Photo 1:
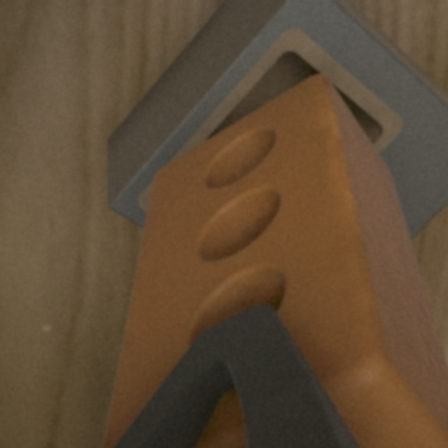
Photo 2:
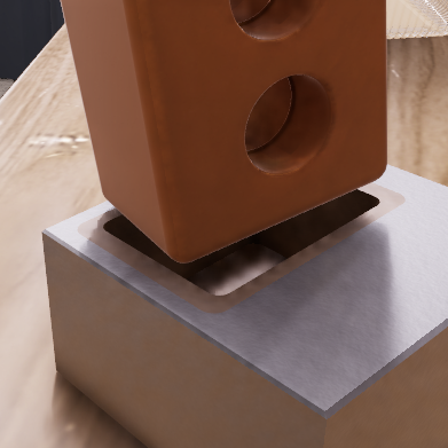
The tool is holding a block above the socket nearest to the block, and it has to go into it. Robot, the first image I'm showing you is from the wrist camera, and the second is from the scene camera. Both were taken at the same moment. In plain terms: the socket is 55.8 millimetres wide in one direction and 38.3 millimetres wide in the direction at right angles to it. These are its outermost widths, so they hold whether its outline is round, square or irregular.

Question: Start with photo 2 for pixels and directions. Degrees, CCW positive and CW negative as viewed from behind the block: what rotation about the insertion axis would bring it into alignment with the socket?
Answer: 14°
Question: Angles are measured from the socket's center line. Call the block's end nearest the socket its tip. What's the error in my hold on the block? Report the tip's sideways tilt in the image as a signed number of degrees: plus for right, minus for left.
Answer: 8°
